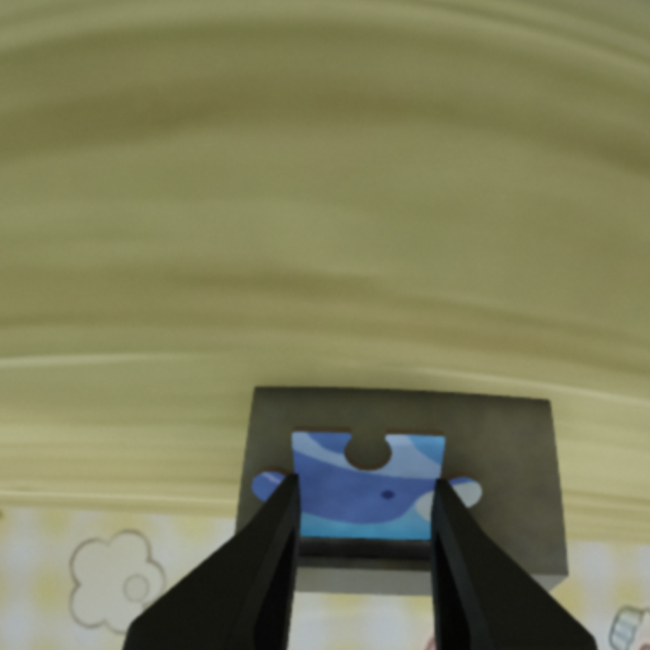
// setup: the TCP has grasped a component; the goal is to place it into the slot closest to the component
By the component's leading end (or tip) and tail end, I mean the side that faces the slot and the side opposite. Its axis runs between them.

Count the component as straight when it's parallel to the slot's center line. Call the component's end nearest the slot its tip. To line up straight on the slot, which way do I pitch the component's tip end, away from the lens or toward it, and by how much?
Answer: Away from the lens, 23°
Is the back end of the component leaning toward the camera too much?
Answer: No
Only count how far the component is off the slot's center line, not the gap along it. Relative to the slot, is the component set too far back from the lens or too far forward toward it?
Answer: Too far back from the lens, 1.7 mm.
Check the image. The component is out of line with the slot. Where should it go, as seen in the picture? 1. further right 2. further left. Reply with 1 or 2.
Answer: 1
